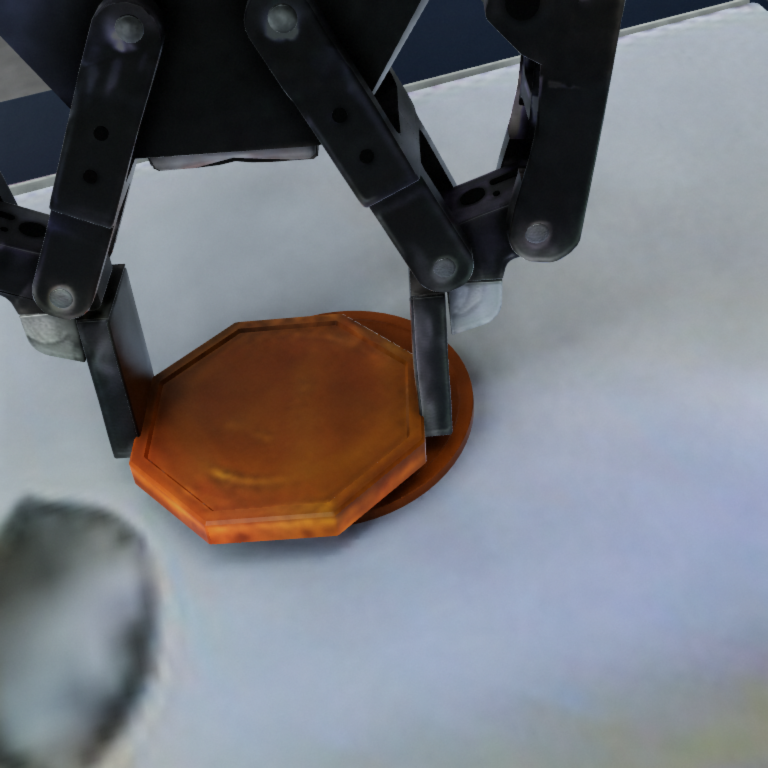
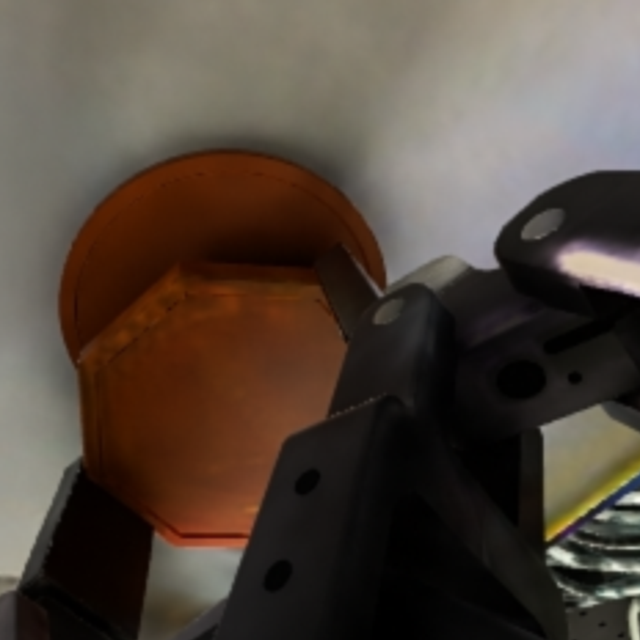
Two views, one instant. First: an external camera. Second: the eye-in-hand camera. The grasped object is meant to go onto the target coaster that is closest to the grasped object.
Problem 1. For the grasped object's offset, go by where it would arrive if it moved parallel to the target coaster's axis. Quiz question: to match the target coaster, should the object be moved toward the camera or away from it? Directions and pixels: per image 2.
Toward it

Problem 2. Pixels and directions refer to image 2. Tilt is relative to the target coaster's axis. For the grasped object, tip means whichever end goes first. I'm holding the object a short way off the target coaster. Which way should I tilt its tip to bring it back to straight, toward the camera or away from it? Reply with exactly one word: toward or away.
toward

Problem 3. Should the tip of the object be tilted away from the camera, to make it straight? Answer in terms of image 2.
No
